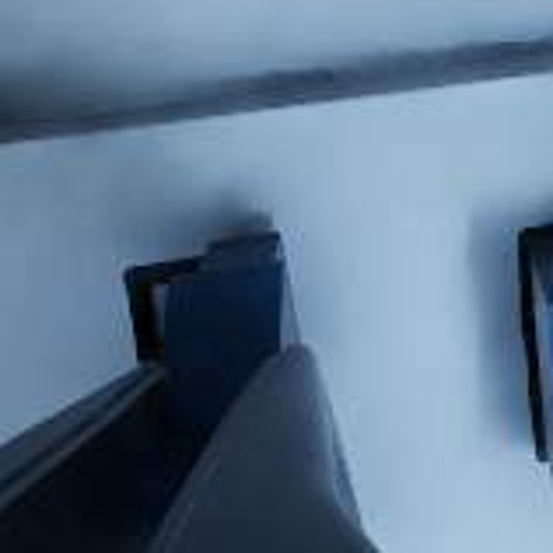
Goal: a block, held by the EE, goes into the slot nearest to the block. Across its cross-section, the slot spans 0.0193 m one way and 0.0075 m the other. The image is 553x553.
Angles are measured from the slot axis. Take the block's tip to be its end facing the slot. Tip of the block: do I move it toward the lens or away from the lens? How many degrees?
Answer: Away from the lens, 4°
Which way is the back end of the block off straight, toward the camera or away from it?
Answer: Away from the camera, by 4°.
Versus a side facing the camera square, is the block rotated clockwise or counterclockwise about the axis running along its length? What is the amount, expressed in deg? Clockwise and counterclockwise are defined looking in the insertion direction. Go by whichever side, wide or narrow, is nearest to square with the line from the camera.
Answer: counterclockwise, 22 degrees
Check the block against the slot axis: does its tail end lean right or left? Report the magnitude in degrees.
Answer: right, 2 degrees
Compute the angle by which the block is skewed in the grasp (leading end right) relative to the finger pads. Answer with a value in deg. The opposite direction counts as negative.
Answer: 0
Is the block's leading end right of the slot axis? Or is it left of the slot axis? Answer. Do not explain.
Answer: right
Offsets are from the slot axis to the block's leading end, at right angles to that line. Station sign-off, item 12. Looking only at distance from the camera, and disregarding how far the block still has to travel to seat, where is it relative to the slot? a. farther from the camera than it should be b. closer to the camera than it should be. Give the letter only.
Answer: b
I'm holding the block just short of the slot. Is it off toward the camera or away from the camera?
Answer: It's off toward the camera.
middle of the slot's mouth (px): [204, 376]
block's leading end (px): [263, 329]
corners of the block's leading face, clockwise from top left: [208, 241], [280, 231], [315, 413], [247, 421]
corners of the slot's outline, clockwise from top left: [147, 285], [227, 276], [259, 464], [184, 470]
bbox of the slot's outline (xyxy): [147, 276, 259, 470]
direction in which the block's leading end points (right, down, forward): [0.09, -0.41, 0.91]
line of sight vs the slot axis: 26 degrees
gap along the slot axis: 3 mm
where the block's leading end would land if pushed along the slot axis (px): [267, 315]
